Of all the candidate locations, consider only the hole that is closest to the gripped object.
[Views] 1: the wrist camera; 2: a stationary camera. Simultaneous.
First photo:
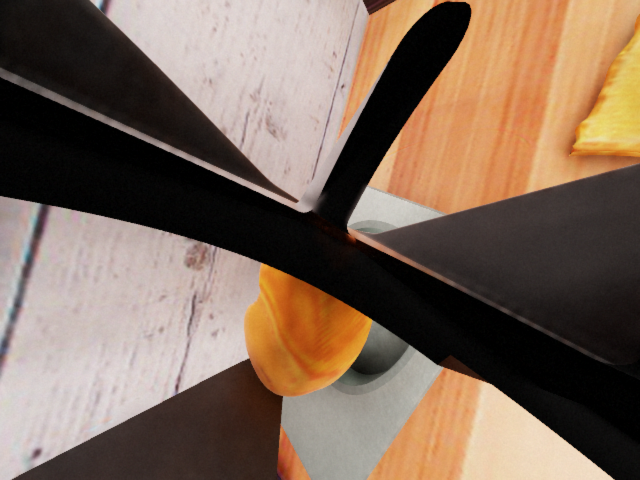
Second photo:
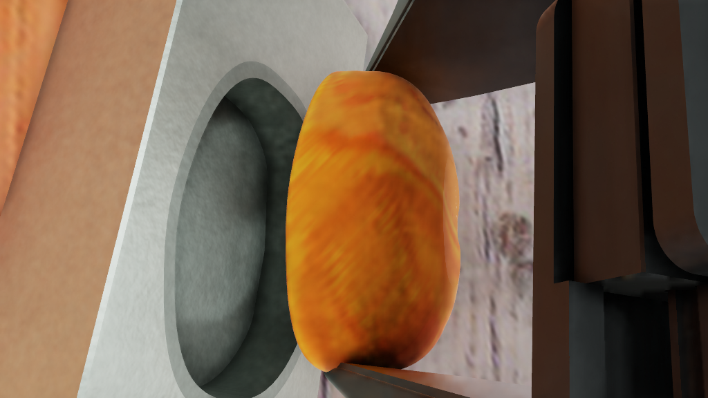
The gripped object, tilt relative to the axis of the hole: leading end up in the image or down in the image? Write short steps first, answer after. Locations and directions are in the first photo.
Leading end at [316, 305]
20 mm back along its center line: [279, 310]
If it were straight, that would be at [279, 309]
The difference has a component of 1.8 px down in the image
At about 3.11 px/mm, that's 1.8 / 3.11 = 0.6 mm
Its rear end leans asin(0.6 / 20) = 2° that way, so its leading end points up in the image
Answer: up

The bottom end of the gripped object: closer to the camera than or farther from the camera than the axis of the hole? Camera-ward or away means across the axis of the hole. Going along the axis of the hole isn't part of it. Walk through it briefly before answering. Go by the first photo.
The first photo: leading end at [316, 305], hole at [355, 302]
The second photo: leading end at [341, 220], hole at [259, 236]
Let g be the gap along the axis, d the offset away from the first photo's camera, and s the offset downward in the first photo
s ≈ -0.1 mm
In the first photo it looks 15.8 mm out along the axis: 0.48 g + 0.87 d = 15.8
In the second photo it looks 17.7 mm out along the axis: 0.83 g + 0.49 d - 0.26 s = 17.7
Solving: g = 15.7 mm, d = 9.5 mm
Answer: farther
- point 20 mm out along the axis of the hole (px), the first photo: [329, 305]
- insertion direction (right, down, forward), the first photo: [0.62, 0.18, 0.77]
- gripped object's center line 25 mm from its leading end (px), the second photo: [453, 218]
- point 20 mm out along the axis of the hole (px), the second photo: [342, 239]
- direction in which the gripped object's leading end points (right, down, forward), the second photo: [-0.91, 0.03, 0.42]
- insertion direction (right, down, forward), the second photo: [-0.91, 0.00, 0.42]
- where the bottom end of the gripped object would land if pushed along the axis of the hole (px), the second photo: [280, 219]
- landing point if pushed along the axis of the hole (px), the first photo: [338, 304]

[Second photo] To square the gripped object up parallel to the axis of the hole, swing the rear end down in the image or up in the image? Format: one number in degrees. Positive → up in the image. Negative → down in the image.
-2

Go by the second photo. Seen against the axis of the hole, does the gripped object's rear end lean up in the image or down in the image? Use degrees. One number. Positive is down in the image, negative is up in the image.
-2
